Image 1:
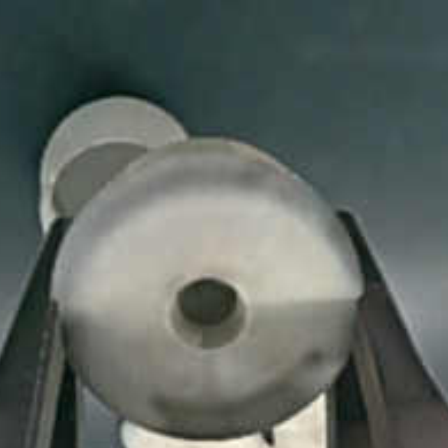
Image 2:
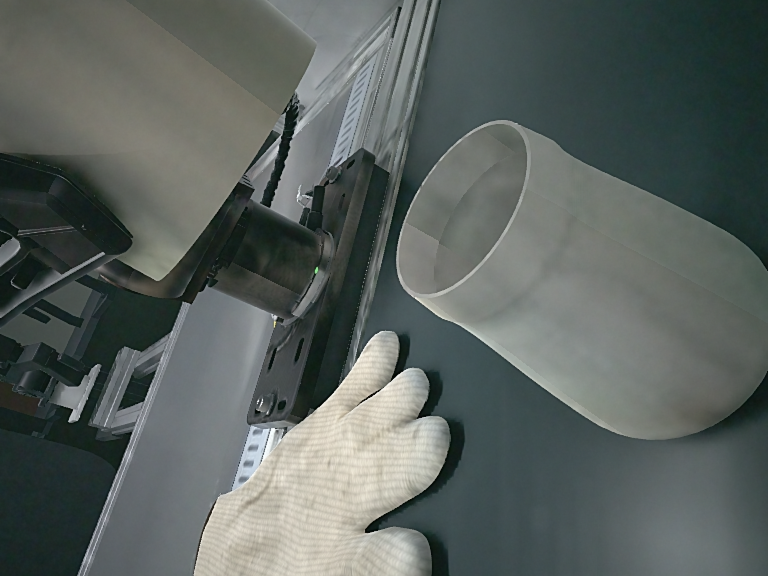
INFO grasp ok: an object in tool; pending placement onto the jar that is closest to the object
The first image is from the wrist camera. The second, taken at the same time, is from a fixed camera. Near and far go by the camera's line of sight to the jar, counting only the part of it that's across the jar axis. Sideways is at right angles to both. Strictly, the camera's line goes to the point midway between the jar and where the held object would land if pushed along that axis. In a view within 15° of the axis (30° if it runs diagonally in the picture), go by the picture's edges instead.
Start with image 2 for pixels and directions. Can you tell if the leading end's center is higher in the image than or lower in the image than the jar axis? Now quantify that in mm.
Lower, 13.7 mm
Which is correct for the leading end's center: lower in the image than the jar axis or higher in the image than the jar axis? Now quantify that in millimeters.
Lower, 13.7 mm
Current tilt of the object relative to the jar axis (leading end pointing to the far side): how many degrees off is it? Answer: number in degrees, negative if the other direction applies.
-4
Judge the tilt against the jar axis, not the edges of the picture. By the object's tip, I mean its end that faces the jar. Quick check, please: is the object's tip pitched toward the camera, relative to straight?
Yes
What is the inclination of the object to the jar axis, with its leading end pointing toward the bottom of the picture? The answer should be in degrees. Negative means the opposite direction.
6
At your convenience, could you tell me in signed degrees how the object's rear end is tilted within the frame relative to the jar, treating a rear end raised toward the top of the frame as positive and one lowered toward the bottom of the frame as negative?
+6°
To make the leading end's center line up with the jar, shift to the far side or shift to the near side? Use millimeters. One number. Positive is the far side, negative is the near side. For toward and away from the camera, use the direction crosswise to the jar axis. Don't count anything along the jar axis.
12.6
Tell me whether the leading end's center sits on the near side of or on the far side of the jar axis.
Near side
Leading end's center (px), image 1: (205, 254)
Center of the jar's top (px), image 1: (119, 216)
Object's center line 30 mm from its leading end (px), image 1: (207, 301)
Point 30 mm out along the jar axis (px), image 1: (119, 242)
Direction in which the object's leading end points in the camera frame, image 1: [-0.03, -0.06, 1.00]
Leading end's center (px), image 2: (233, 160)
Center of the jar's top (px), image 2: (455, 208)
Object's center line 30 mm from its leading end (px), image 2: (66, 46)
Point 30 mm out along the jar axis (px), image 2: (349, 143)
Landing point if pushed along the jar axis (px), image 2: (449, 275)
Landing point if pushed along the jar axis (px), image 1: (182, 206)
